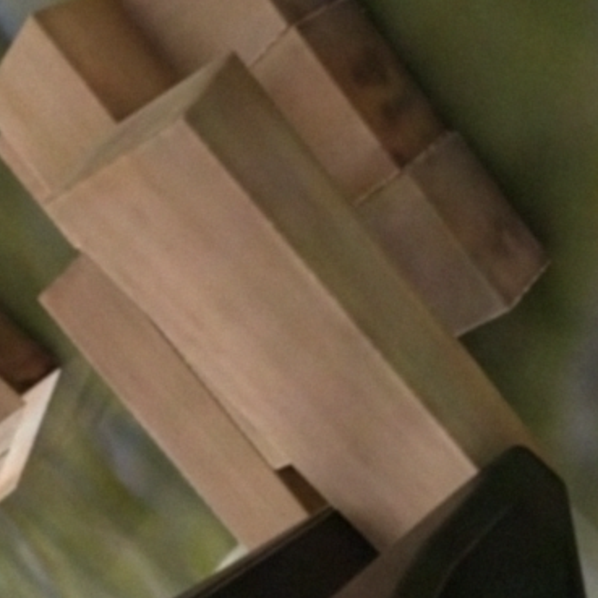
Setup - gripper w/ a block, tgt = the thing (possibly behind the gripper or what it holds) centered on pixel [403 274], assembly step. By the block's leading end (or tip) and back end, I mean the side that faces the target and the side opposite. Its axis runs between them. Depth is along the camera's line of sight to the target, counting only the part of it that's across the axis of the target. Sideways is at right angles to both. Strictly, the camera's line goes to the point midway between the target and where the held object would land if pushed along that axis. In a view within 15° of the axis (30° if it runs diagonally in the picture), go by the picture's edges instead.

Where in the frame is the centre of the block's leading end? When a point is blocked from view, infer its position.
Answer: (347,317)

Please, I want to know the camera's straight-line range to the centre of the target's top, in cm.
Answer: 14.0 cm

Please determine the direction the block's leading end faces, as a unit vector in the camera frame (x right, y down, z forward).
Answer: [0.25, -0.67, 0.70]

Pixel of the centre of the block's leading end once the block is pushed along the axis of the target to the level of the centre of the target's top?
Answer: (405,262)

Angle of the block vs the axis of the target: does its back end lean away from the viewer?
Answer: No

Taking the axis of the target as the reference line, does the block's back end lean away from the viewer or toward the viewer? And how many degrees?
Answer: Toward, 6°

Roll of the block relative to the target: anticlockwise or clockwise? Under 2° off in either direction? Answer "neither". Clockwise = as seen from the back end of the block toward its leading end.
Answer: Clockwise

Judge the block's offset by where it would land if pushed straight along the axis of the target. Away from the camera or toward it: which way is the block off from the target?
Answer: toward

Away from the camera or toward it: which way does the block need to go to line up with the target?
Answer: away
